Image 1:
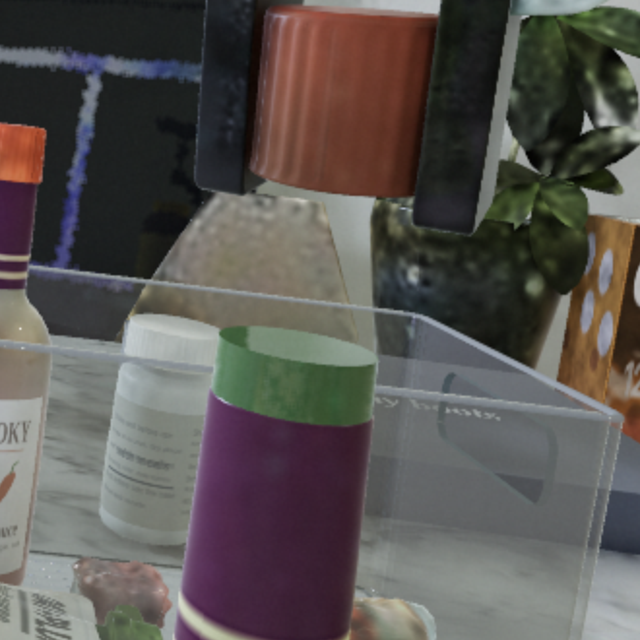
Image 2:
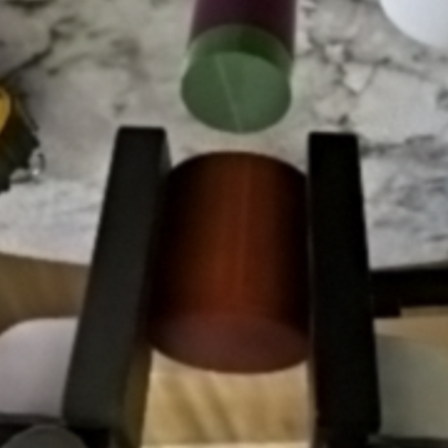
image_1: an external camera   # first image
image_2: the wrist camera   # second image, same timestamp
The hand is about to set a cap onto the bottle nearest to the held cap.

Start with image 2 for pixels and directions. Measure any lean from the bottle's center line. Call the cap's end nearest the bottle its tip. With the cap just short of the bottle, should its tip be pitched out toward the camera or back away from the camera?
Back away from the camera
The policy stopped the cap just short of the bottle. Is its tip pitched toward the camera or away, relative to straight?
Its tip is pitched toward the camera.
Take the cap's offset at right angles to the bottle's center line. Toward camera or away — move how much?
2 mm away from the camera.
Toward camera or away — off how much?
2 mm toward the camera.
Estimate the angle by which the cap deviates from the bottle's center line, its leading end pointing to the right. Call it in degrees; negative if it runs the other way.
-2
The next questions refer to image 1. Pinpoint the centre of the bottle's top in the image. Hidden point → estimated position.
(297, 344)
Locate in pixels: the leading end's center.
(340, 177)
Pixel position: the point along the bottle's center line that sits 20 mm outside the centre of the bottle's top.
(316, 194)
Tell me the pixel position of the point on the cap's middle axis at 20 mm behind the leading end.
(358, 25)
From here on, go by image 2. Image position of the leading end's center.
(239, 192)
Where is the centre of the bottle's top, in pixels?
(235, 94)
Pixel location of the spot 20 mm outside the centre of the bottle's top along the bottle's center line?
(225, 185)
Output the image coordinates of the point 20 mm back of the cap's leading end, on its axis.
(231, 330)
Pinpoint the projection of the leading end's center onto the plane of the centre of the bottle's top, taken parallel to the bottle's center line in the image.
(248, 87)
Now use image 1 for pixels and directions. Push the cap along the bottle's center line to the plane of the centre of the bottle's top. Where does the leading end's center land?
(318, 345)
